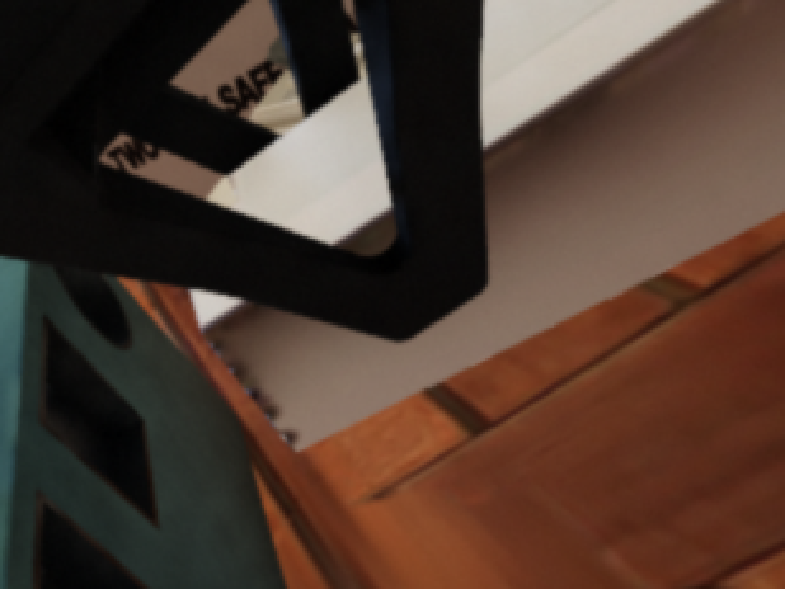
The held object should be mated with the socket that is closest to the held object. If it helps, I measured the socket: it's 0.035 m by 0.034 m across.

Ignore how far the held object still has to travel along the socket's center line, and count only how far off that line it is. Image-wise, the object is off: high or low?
Low

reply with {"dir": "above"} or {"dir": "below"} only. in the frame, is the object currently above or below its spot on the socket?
{"dir": "below"}

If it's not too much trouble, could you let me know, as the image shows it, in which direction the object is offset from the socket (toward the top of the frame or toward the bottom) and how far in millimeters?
Toward the bottom of the frame, 1.3 mm
